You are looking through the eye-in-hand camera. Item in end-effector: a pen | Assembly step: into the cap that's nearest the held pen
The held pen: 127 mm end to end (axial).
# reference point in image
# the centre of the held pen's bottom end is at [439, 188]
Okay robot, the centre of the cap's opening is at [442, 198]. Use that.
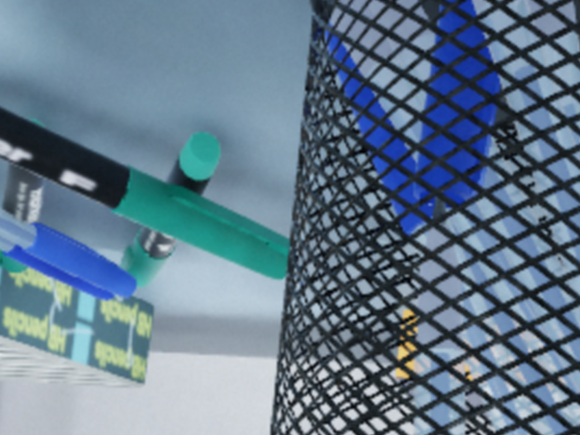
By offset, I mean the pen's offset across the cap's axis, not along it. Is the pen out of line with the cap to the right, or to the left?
left
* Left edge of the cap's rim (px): [418, 195]
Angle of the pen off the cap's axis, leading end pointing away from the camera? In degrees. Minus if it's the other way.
4
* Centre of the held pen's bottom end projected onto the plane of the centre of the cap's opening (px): [441, 176]
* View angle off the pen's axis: 67 degrees
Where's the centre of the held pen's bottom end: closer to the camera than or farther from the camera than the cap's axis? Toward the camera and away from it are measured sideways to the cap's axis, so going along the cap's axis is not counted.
Closer
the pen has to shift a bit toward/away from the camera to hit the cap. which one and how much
away, 9.4 mm
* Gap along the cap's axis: 1.7 mm
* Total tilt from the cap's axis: 8 degrees
